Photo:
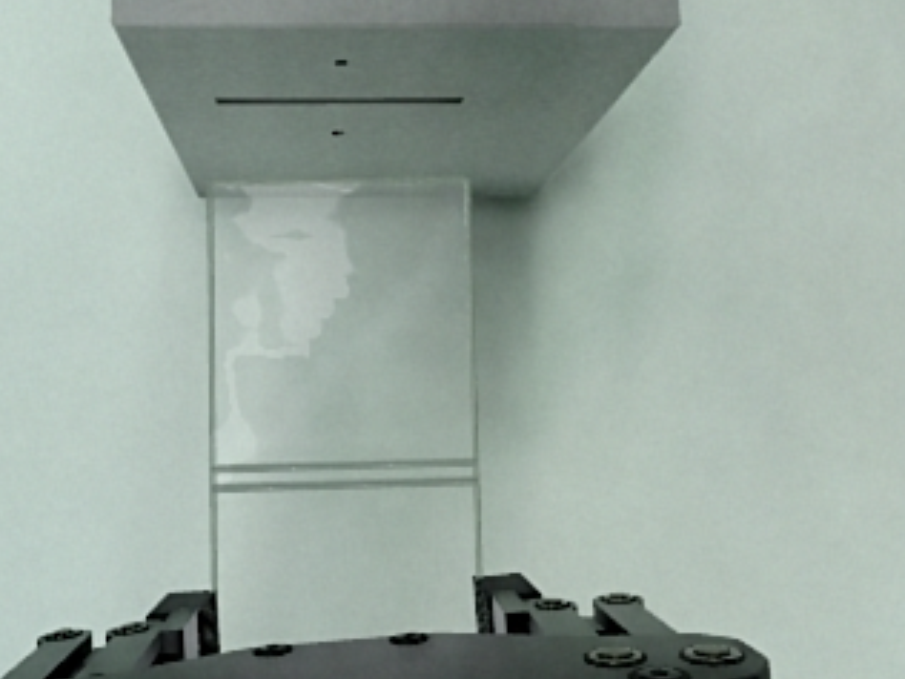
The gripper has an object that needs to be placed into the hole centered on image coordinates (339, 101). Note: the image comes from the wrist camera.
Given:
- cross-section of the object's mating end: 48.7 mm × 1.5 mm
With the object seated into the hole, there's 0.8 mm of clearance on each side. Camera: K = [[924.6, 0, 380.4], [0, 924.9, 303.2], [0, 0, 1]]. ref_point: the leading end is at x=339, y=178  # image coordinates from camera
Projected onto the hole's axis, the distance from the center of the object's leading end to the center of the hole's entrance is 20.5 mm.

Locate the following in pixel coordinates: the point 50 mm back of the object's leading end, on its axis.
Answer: x=345, y=450

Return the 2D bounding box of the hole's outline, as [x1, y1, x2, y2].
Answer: [214, 98, 463, 104]

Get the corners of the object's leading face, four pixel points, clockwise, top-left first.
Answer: x=206, y=179, x=470, y=176, x=469, y=177, x=208, y=181

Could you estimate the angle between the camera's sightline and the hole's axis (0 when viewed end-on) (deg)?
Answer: 69°

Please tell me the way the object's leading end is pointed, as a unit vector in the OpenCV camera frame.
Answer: [-0.02, -1.00, 0.07]

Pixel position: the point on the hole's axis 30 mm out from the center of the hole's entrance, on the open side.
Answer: x=342, y=245

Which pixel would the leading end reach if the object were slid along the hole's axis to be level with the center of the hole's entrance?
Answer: x=337, y=73

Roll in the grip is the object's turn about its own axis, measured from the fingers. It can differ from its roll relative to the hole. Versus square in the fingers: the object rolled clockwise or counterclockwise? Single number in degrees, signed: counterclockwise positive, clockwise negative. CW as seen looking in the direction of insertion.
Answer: -1

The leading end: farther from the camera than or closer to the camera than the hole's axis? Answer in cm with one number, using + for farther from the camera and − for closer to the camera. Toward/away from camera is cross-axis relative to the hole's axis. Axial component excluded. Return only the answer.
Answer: -1.40

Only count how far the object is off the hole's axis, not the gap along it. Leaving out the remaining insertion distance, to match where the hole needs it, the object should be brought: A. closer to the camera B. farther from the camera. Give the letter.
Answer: B

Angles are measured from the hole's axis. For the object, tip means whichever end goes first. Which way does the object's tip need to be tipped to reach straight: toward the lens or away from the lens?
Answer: Away from the lens, by 5°.

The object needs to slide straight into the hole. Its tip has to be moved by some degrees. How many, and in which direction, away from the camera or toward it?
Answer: 5 degrees, away from the camera.

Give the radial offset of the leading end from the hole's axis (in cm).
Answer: 1.40 cm
